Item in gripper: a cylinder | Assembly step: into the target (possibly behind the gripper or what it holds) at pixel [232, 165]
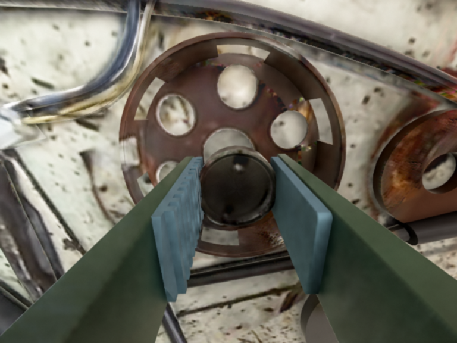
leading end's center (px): (235,181)
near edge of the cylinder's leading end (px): (233,145)
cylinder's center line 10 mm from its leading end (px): (236,190)
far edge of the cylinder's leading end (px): (237,213)
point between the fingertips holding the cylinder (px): (235,181)
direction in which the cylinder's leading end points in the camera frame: [0.01, -0.30, 0.95]
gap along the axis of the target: 0.8 mm
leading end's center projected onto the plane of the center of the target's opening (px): (235,180)
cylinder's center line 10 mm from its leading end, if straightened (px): (236,190)
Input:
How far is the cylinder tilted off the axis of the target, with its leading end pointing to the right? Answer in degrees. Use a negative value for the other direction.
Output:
0
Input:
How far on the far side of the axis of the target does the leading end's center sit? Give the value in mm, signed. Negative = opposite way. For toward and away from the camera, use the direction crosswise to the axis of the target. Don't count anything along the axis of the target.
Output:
7.4
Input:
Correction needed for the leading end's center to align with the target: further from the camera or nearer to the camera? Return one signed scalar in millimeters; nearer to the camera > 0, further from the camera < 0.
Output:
7.4
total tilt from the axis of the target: 0°
